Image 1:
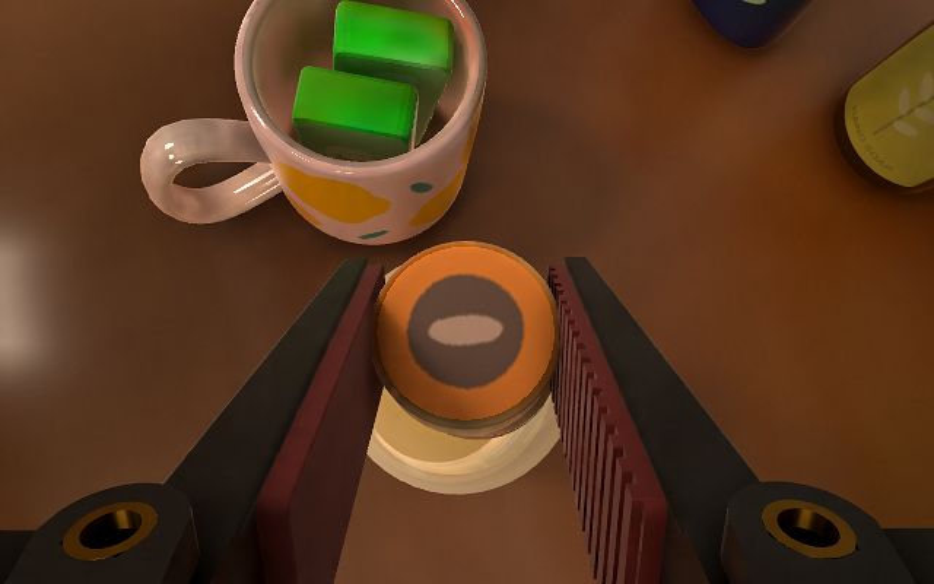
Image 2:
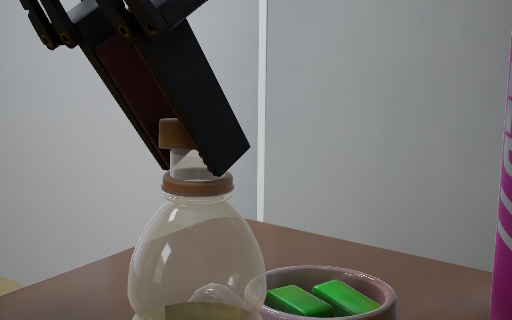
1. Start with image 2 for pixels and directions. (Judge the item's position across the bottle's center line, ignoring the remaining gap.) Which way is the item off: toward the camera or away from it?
Away from the camera, 3 mm.

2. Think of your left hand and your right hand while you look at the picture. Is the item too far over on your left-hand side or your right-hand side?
It's too far over on the left-hand side.

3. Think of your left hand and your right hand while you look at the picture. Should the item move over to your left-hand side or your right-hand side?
It should move over to the right-hand side.

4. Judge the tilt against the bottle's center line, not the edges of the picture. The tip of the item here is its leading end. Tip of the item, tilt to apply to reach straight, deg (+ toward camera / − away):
-8.1°

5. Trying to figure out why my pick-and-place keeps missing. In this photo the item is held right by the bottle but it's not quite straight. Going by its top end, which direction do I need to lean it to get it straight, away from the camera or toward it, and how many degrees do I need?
Toward the camera, 8.1°

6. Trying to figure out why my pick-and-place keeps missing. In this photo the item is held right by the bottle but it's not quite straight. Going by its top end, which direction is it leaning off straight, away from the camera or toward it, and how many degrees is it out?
Away from the camera, 8.1°
